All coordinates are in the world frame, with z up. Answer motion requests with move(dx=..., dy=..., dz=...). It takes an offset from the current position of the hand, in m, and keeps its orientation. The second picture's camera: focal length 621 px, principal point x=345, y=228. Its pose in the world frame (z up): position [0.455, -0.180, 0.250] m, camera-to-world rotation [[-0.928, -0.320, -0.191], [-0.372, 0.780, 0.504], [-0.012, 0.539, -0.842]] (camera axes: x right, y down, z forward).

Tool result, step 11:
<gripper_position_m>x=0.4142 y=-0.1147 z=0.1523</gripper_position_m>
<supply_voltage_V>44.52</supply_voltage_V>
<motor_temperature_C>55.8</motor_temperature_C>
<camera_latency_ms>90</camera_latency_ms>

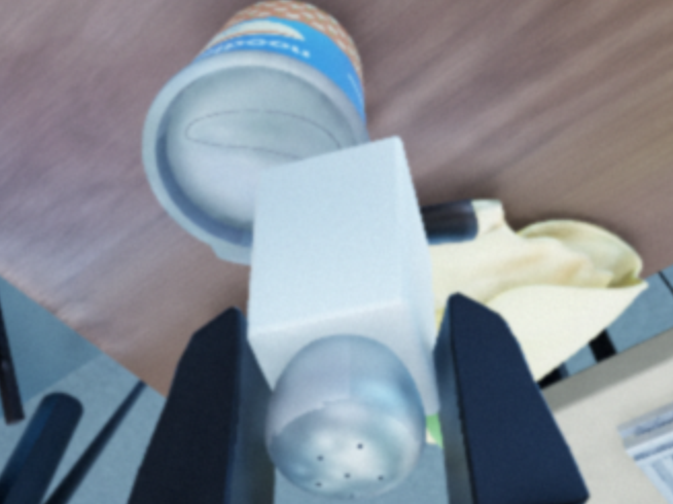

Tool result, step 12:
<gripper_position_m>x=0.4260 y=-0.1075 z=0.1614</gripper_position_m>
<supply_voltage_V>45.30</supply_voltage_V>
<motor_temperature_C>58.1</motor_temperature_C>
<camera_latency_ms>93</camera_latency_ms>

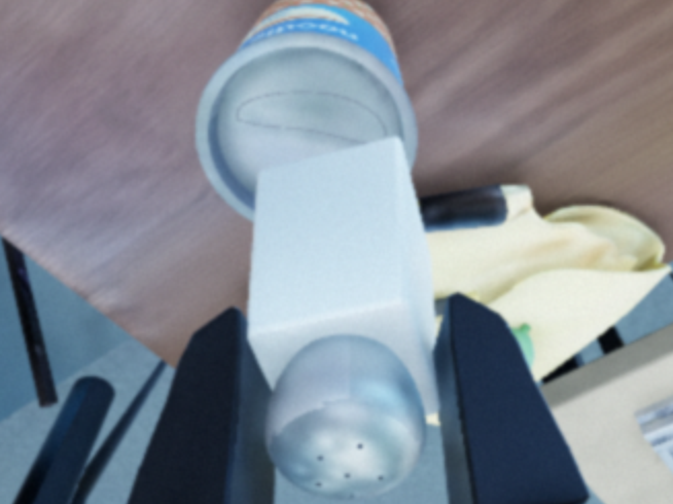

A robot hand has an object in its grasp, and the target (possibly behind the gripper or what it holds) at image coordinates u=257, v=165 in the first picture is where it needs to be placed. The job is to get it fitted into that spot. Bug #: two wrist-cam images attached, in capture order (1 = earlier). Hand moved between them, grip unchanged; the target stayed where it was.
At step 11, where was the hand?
x=0.4142 y=-0.1147 z=0.1523

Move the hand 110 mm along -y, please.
move(dx=0.0000, dy=-0.1100, dz=0.0000)
